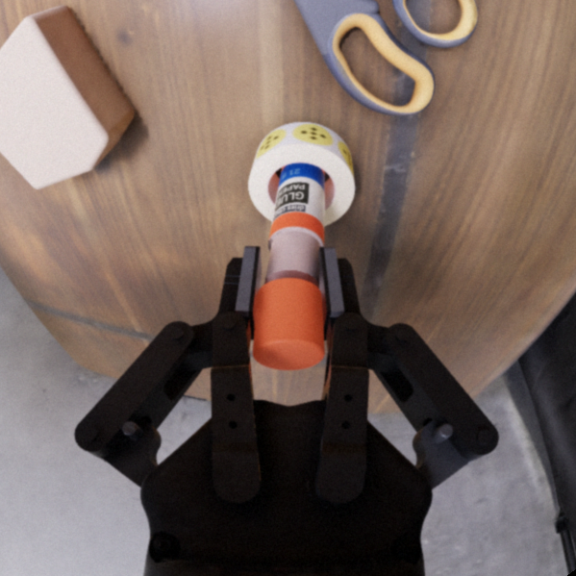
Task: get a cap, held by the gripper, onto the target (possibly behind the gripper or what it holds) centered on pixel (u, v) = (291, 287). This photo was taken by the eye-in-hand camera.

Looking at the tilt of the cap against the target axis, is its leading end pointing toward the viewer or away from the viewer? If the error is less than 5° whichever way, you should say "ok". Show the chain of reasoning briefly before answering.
Leading end at [289, 297]
20 mm back along its center line: [288, 338]
If it were straight, that would be at [284, 338]
The difference has a component of 0.0 px away from the viewer
At about 1.21 px/mm, that's 0.0 / 1.21 = 0.0 mm
Its tail end leans asin(0.0 / 20) = 0° that way
Answer: ok
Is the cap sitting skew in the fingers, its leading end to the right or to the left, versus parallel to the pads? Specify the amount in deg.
0°
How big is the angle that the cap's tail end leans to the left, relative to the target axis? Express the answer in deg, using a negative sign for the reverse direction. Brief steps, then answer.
Leading end at [289, 297]
20 mm back along its center line: [288, 338]
If it were straight, that would be at [284, 338]
The difference has a component of 4.4 px to the right
At about 2.62 px/mm, that's 4.4 / 2.62 = 1.7 mm
Its tail end leans asin(1.7 / 20) = 5° that way, so its leading end points to the left
Answer: -5
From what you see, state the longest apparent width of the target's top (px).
55
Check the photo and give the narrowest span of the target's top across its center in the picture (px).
33
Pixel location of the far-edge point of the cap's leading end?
[287, 314]
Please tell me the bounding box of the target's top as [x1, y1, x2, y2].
[264, 269, 319, 302]
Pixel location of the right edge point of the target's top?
[319, 289]
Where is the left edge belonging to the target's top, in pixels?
[264, 284]
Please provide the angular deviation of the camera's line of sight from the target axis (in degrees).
53
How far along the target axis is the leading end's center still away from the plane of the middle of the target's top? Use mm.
6.8 mm
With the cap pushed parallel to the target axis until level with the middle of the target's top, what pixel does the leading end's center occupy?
[290, 284]
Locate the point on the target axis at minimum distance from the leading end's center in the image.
[290, 299]
